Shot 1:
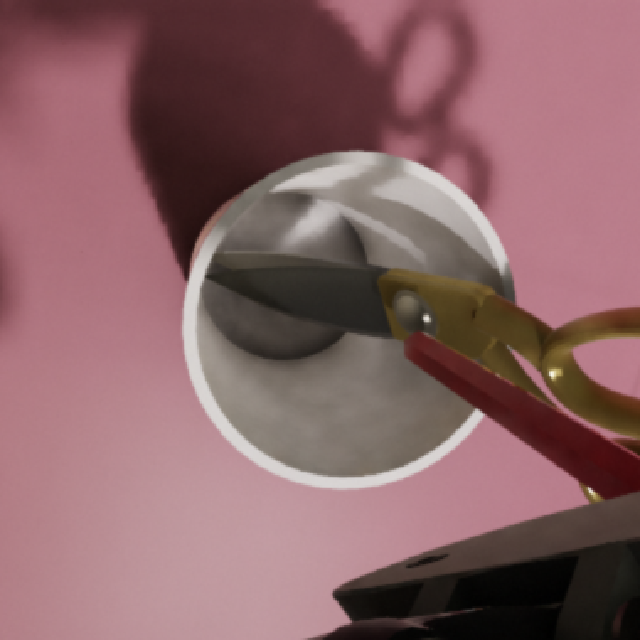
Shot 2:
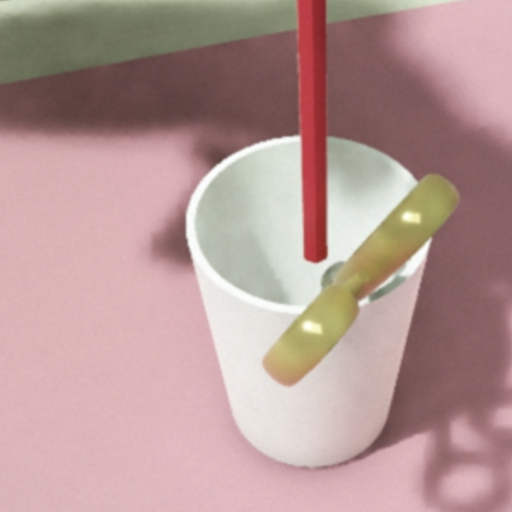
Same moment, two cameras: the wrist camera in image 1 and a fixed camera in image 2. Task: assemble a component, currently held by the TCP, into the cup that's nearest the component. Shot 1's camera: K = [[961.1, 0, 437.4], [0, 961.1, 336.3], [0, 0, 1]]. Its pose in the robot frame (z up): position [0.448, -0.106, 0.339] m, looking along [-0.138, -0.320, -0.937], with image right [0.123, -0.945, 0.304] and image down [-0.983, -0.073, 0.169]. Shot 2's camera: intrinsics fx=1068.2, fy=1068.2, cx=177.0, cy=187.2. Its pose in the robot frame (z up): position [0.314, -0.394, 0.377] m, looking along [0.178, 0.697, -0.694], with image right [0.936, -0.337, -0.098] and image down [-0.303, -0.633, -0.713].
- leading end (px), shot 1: x=419, y=347
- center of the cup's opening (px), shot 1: x=358, y=324
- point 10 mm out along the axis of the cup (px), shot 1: x=368, y=331
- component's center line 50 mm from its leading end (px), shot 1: x=486, y=390
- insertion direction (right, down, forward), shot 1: [-0.30, -0.17, 0.94]
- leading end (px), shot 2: x=315, y=254
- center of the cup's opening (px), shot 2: x=307, y=218
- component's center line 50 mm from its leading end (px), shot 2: x=313, y=138
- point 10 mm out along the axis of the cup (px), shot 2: x=307, y=197
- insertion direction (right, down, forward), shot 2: [0.10, 0.71, 0.69]
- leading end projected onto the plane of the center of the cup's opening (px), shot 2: x=315, y=254
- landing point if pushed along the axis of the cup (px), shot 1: x=418, y=347
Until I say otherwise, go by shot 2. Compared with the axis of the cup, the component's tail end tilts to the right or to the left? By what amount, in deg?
0 degrees
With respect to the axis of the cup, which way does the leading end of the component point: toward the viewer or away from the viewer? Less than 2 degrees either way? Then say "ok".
ok
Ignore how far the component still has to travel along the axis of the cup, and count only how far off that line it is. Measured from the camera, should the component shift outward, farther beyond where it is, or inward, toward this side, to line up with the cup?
Outward
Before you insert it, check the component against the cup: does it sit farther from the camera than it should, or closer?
Closer
